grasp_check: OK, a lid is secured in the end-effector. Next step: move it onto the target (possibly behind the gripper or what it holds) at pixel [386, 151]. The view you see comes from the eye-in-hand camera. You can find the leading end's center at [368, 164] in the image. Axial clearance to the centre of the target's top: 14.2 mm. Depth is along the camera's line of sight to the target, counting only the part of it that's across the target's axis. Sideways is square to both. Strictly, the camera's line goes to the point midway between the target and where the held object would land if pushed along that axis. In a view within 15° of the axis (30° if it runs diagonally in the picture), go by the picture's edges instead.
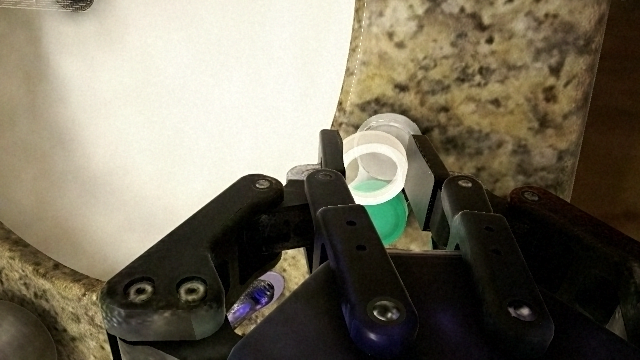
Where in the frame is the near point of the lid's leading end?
[384, 132]
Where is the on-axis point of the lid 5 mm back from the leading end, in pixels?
[369, 170]
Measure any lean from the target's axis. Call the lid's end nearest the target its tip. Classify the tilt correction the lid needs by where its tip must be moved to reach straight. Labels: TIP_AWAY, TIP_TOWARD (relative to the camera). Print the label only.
TIP_AWAY
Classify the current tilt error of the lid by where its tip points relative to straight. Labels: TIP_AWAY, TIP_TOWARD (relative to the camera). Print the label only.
TIP_TOWARD
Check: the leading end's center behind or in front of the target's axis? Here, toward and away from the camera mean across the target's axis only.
behind
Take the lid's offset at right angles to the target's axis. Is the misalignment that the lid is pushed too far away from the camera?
Yes
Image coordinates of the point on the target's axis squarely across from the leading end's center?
[381, 162]
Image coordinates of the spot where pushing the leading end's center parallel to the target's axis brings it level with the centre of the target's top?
[374, 153]
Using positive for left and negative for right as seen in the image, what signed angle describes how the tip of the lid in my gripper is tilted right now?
20.8°
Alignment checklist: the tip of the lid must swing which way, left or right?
right
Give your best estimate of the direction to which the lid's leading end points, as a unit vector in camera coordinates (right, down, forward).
[-0.03, -0.57, 0.82]
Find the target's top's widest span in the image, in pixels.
62
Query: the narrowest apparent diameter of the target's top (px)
58
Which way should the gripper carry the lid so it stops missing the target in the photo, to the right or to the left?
It should carry it to the right.
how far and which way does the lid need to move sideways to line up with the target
4.5 mm right
